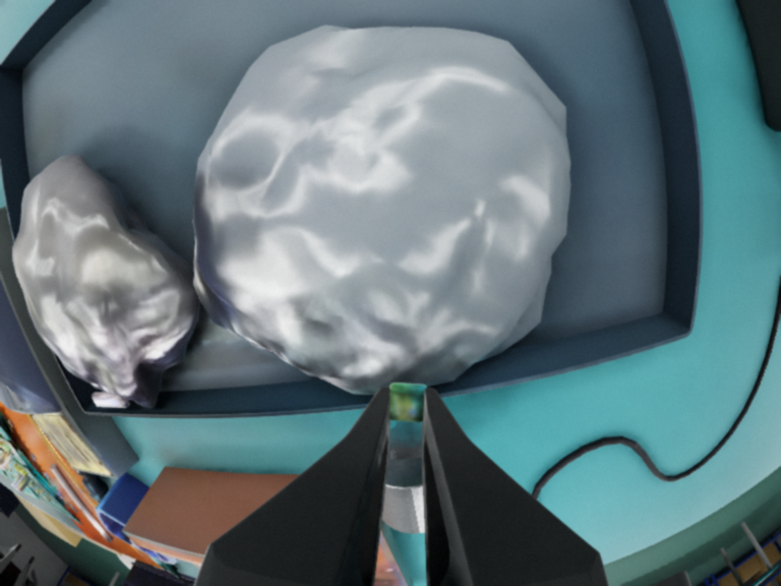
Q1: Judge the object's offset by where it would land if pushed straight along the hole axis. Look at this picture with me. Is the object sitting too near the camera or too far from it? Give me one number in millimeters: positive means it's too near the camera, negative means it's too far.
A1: +4 mm
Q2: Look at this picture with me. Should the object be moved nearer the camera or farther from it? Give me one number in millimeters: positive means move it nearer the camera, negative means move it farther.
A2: -4 mm
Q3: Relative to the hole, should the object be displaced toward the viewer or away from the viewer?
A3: Away from the viewer
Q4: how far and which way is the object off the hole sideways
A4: 1 mm right
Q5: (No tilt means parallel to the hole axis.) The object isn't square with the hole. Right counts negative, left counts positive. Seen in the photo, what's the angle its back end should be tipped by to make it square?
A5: 11°
